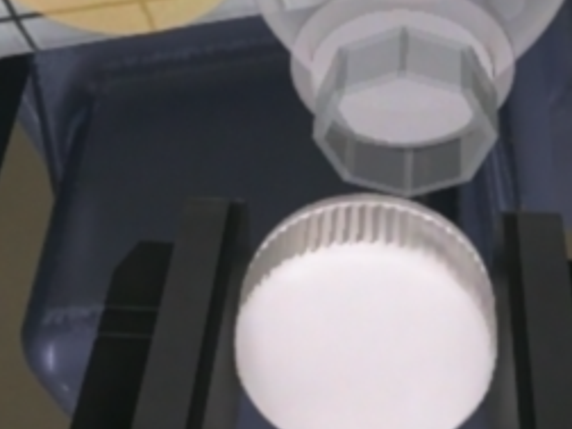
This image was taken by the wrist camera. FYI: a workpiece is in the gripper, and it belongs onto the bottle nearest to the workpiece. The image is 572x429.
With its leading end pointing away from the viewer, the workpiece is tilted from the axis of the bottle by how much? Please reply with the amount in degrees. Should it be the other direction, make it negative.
21
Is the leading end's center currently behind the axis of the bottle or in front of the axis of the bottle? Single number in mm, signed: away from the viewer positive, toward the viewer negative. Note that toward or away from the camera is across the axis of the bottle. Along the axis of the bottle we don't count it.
-1.8
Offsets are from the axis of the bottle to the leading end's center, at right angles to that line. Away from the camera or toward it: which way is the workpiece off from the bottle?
toward
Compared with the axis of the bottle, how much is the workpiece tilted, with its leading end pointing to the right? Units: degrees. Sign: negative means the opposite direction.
0
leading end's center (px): (367, 301)
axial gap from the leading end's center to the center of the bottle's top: 28.7 mm
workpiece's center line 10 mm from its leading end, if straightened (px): (363, 372)
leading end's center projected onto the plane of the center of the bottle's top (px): (378, 125)
